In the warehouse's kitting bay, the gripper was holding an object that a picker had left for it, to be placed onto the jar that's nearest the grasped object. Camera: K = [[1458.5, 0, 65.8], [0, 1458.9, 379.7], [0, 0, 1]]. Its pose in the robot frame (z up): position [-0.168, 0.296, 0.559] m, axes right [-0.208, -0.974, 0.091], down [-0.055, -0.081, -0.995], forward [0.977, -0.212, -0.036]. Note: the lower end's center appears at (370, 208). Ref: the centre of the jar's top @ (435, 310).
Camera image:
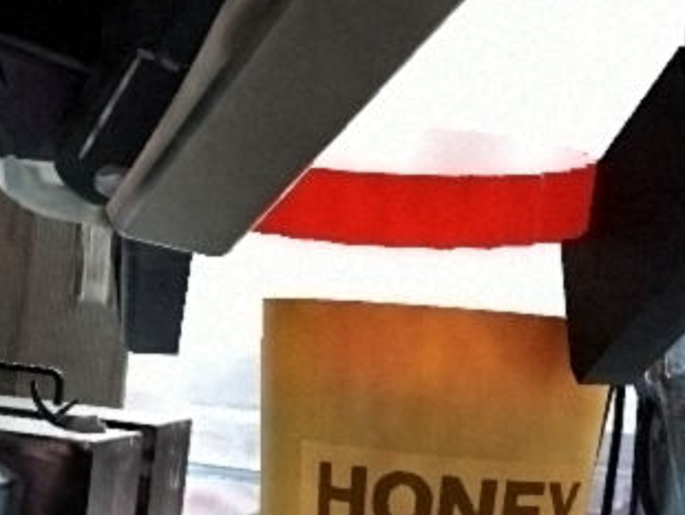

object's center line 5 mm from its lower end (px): (374, 166)
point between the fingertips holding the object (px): (363, 299)
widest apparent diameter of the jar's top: 360 px
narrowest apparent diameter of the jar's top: 12 px
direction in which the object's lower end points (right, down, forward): [-0.03, 0.96, 0.28]
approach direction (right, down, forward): [-0.09, 1.00, 0.04]
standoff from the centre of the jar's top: 10.9 mm
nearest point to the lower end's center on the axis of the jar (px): (443, 227)
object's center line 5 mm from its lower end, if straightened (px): (374, 166)
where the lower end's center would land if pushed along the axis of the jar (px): (361, 299)
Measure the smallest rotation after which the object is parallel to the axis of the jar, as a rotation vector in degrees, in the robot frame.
[6, 13, 0]
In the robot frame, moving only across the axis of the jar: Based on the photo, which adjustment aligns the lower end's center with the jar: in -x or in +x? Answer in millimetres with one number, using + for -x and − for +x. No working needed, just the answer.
-12.1
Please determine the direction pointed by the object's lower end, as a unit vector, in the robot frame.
[0.23, -0.11, -0.97]
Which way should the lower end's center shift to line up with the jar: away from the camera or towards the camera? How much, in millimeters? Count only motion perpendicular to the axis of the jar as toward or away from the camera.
Hard to tell from this view: probably between 8.0 mm away and 37.0 mm away. I'd look again from closer, or from another side.
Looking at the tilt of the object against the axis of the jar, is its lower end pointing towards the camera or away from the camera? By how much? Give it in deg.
15° away
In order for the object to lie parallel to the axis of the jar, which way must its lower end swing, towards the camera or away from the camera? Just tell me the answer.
towards
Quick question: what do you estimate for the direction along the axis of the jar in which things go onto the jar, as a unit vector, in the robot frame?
[0.00, 0.00, -1.00]
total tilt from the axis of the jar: 15°
